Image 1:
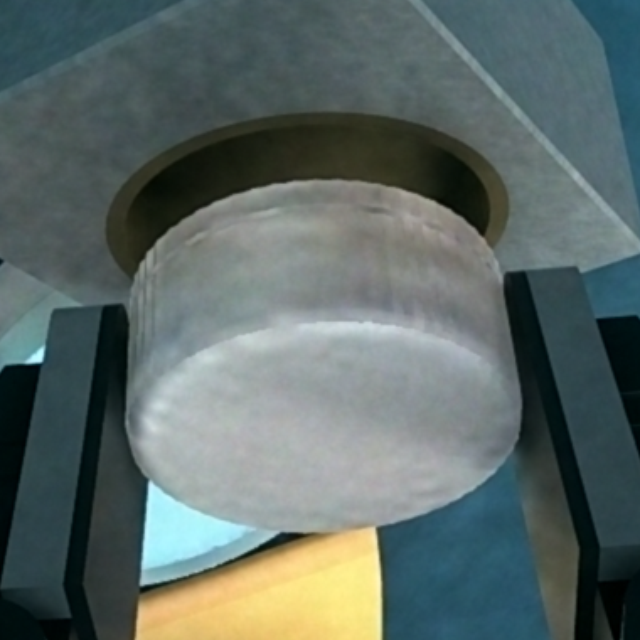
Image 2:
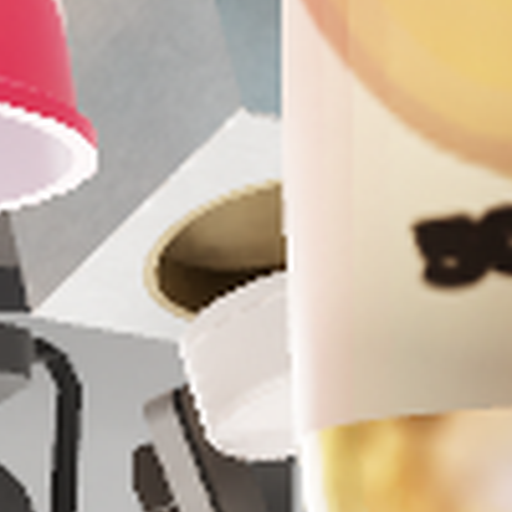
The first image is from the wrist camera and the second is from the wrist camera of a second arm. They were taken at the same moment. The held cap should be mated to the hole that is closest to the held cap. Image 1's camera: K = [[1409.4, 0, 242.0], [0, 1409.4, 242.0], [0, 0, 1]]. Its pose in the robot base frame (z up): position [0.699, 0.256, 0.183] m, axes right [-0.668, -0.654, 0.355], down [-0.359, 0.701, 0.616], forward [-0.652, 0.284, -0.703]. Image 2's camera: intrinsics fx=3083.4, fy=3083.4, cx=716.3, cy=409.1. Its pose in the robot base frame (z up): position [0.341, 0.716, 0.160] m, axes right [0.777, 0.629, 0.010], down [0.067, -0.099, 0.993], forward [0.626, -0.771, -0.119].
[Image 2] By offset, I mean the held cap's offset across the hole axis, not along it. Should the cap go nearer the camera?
Yes
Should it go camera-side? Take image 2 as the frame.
Yes.
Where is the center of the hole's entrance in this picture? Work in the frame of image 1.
(306, 231)
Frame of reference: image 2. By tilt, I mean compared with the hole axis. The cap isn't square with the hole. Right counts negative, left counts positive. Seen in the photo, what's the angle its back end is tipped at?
-3°
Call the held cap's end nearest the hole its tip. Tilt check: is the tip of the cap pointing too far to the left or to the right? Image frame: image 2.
left
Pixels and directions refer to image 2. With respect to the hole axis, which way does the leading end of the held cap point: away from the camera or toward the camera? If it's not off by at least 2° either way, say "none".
toward
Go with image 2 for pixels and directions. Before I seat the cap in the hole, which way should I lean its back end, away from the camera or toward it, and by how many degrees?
Toward the camera, by 9 degrees.
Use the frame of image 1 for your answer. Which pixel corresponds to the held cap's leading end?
(315, 303)
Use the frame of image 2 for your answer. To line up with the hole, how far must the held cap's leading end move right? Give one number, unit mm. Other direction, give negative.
-0.3
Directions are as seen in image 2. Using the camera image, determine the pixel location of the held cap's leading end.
(297, 313)
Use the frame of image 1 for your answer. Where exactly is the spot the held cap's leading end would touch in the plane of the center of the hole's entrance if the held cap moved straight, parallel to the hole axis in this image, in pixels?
(309, 220)
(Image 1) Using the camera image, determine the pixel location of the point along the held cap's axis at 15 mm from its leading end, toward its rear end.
(323, 424)
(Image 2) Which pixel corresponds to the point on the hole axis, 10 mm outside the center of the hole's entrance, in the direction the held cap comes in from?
(293, 305)
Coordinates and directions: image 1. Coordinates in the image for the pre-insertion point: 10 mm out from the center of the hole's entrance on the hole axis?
(312, 311)
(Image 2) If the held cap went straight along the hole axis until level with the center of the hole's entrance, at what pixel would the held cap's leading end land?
(283, 259)
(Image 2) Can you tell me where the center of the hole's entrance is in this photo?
(279, 253)
